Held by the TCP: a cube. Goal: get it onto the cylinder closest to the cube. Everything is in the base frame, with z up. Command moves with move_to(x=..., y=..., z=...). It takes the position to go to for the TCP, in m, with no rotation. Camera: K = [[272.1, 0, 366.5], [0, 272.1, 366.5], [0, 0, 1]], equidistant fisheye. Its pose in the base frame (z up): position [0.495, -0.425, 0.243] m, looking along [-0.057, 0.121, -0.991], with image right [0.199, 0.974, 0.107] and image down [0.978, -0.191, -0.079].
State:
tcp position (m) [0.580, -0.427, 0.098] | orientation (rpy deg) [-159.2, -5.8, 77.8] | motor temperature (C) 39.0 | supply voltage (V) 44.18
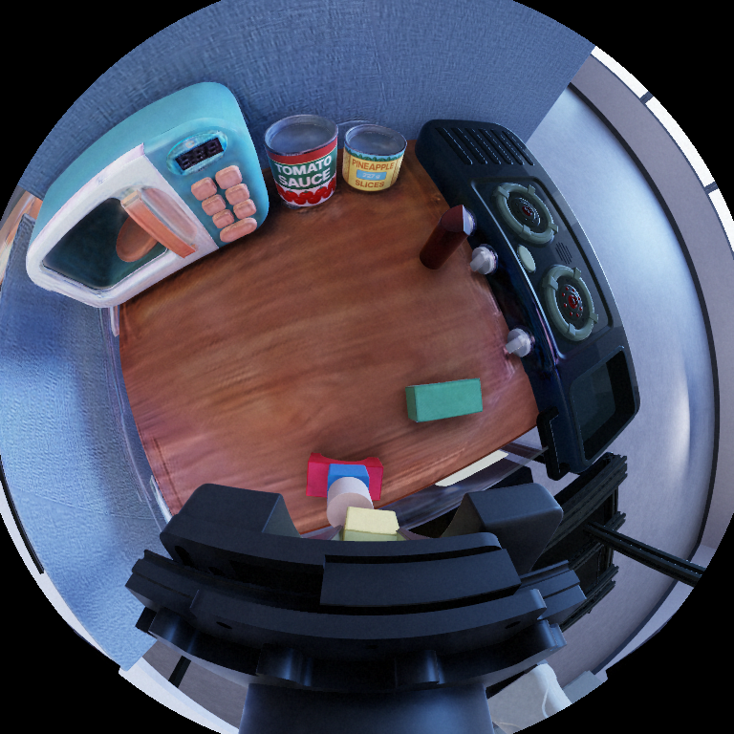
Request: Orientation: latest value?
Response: [-159.2, -5.8, 77.8]

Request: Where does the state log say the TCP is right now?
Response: [0.580, -0.427, 0.098]
